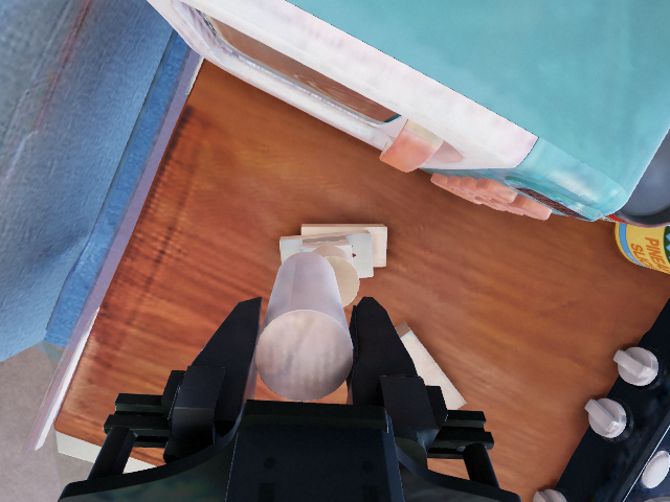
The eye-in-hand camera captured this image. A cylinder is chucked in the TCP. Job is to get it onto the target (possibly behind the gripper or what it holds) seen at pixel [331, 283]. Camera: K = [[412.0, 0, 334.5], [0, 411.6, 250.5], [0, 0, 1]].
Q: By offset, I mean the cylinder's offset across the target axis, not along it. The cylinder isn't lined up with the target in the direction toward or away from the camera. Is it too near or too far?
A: Too near
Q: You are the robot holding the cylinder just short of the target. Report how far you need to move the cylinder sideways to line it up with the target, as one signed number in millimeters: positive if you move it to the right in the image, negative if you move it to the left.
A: +12.7 mm
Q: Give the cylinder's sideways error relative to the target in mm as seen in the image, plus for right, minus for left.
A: -12.7 mm
